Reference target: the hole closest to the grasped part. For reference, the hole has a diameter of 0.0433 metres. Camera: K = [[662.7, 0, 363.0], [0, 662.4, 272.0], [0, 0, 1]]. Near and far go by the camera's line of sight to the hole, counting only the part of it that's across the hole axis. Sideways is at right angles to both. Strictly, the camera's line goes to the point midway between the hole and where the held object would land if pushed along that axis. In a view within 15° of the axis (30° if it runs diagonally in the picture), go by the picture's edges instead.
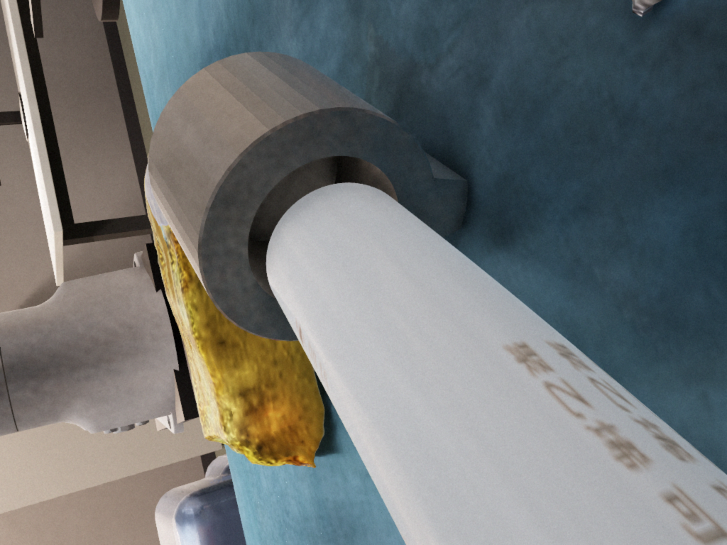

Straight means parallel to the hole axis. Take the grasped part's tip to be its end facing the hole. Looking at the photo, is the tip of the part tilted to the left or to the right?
To the right.
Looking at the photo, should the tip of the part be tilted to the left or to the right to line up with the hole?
To the left.
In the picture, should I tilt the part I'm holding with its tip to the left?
Yes
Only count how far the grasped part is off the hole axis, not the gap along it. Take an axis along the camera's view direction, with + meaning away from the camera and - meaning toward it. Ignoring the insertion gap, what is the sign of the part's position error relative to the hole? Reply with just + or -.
+
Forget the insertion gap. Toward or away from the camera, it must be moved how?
Toward the camera
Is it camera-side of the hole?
No.
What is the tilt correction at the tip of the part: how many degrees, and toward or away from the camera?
11° toward the camera
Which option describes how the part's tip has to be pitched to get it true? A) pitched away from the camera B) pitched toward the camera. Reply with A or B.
B
